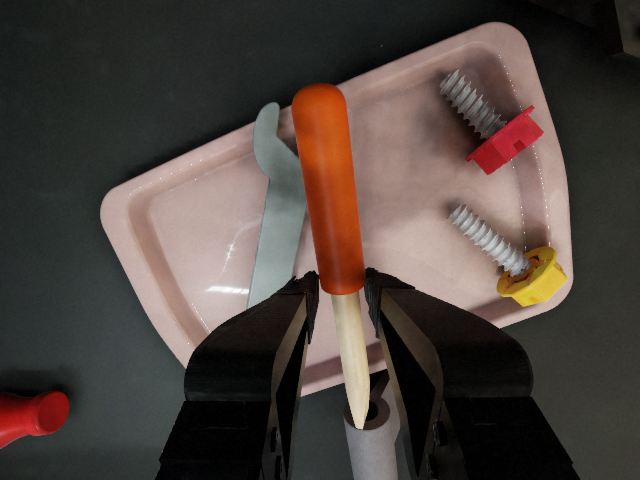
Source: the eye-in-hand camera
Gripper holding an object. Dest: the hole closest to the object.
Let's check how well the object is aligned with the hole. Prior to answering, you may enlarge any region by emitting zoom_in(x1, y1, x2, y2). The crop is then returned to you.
zoom_in(290, 330, 440, 480)
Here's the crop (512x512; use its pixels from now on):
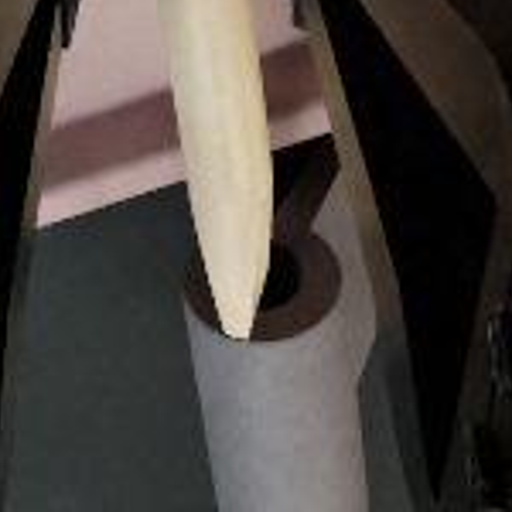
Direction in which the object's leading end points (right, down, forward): [0.15, 0.93, 0.34]
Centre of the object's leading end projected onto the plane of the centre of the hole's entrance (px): [250, 321]
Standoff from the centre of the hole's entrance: 3.7 mm
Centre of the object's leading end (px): [247, 302]
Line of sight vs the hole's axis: 45.1 deg
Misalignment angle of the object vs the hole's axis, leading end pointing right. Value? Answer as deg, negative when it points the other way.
-0.3
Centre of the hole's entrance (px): [261, 275]
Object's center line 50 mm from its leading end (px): [208, 26]
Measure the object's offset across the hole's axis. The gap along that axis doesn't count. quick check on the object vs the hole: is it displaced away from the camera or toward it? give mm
toward the camera, 8.4 mm
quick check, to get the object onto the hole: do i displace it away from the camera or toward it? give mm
away from the camera, 8.4 mm
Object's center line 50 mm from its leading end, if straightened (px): [205, 14]
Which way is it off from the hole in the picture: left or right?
Left
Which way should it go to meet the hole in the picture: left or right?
Right
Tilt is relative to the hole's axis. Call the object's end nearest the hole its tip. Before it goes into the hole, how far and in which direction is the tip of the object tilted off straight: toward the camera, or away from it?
3.2° away from the camera
